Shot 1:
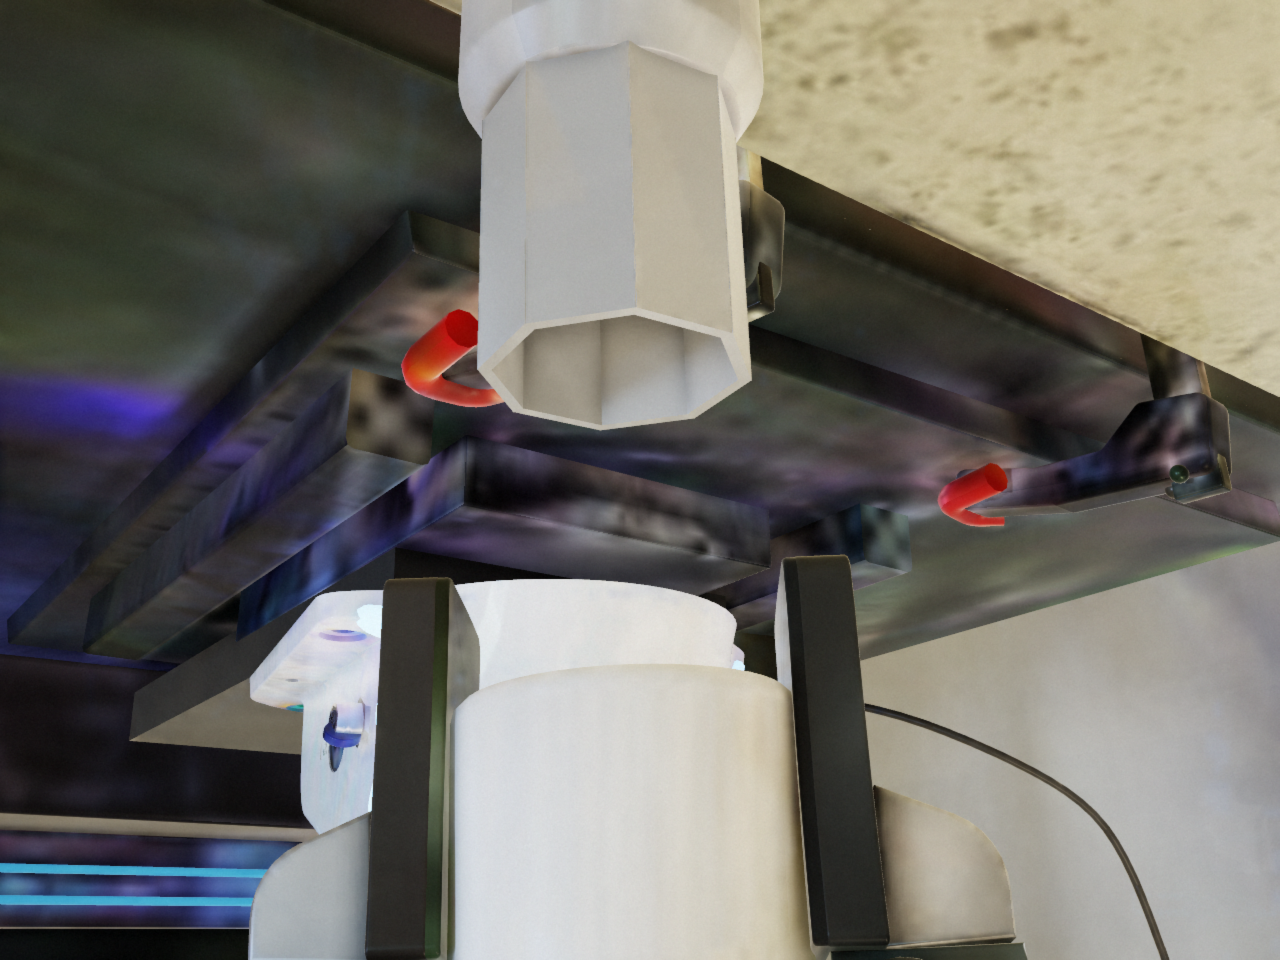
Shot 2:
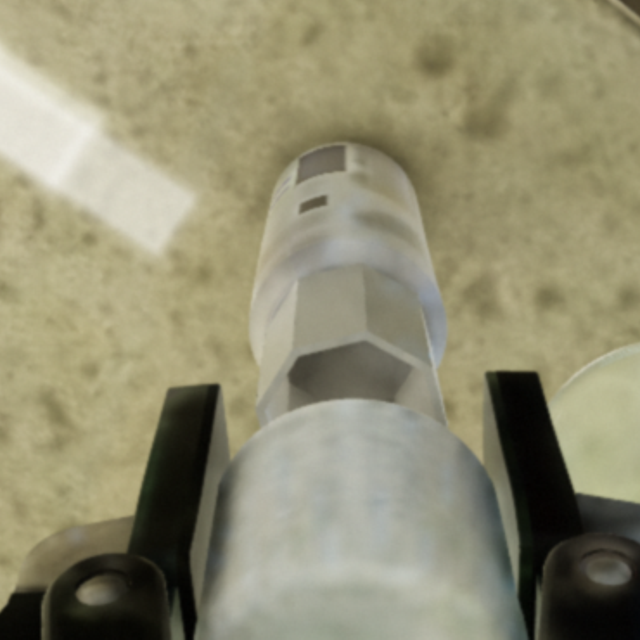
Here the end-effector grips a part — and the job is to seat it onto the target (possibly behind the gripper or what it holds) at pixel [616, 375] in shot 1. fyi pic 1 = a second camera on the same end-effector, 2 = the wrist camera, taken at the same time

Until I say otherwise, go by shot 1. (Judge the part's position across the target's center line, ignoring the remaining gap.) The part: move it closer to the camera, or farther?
Closer
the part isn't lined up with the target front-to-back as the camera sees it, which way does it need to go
forward, toward the camera
